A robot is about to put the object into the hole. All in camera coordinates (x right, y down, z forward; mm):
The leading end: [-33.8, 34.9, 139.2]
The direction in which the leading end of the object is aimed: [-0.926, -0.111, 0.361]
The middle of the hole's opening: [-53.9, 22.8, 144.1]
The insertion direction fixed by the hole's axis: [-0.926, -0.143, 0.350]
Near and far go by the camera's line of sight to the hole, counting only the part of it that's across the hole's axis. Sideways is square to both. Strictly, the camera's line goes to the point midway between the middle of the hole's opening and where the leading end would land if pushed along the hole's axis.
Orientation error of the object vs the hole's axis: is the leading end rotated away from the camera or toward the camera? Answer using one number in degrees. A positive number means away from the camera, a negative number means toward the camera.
1
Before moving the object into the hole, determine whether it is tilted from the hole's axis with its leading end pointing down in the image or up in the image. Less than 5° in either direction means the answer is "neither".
neither
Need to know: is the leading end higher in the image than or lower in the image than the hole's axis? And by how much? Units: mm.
Lower, 8 mm
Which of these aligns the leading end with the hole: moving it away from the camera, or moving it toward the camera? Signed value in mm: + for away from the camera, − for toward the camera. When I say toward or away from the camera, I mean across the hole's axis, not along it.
-5
